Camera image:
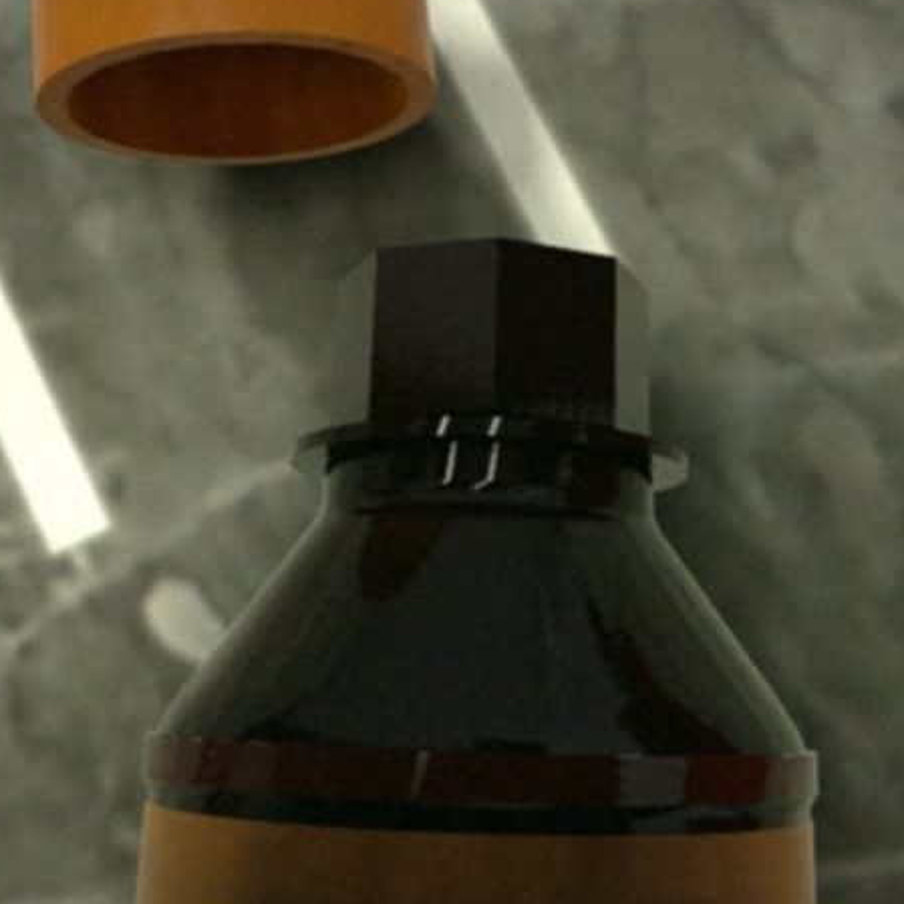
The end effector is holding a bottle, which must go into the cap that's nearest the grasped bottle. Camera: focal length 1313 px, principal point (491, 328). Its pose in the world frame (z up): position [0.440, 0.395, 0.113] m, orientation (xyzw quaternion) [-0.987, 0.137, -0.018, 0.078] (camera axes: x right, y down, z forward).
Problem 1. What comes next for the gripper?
Tilt the bottle's tail end 7.3° to the right and 6.4° away from the viewer, pivoting on its leading end. Shift the bottle 17 mm to the left and 4 mm toward the viewer. Then slide it straight in.
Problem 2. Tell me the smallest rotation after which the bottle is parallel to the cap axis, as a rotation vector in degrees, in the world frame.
[7, -1, 7]
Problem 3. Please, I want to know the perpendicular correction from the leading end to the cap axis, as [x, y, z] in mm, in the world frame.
[-16.8, 3.2, 4.6]
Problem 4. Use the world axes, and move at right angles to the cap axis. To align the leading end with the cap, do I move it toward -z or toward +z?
+z
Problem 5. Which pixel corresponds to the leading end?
(493, 284)
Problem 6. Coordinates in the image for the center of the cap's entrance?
(241, 107)
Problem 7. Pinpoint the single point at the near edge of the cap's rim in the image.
(218, 42)
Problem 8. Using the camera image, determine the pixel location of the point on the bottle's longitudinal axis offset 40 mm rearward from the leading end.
(476, 861)
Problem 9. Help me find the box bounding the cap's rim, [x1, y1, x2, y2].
[63, 42, 407, 157]
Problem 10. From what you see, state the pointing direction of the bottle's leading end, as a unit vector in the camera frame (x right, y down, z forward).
[0.03, -0.96, 0.27]
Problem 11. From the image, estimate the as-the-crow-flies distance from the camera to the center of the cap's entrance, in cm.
9.8 cm
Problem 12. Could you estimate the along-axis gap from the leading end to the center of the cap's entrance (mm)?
14 mm
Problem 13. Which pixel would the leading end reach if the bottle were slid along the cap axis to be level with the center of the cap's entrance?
(477, 108)
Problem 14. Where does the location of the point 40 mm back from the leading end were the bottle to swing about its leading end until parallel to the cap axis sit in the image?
(546, 847)
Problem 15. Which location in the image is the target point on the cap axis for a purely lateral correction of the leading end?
(253, 292)
